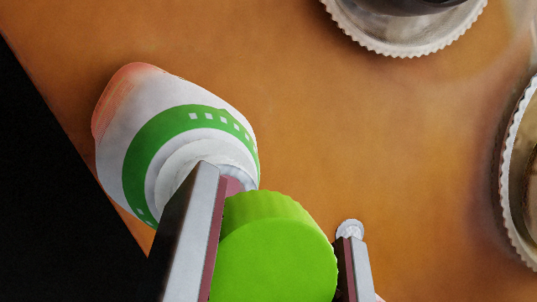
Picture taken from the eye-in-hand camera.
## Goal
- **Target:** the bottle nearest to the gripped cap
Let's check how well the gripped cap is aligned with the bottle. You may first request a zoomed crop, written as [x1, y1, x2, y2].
[100, 52, 350, 302]
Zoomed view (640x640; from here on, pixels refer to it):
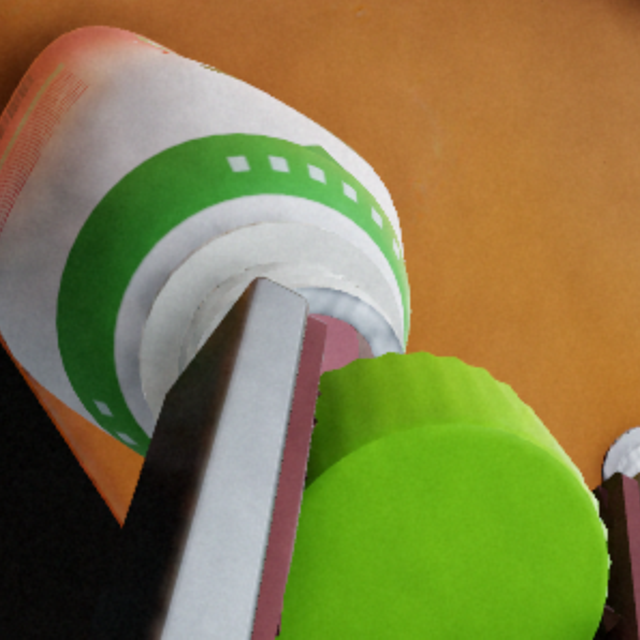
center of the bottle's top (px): (306, 390)
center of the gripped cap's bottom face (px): (397, 511)
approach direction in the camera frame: [-0.35, -0.22, 0.91]
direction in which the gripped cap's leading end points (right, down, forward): [-0.23, -0.23, 0.95]
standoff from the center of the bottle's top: 33 mm
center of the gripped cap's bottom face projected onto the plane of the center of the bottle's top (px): (305, 397)
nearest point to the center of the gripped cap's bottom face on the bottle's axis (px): (398, 503)

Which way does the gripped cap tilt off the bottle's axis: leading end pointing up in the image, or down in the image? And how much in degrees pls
0°

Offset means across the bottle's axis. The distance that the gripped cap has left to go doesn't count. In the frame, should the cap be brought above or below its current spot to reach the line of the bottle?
Above

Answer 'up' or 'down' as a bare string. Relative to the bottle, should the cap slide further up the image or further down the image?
up

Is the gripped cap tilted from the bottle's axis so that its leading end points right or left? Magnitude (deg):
right, 7°
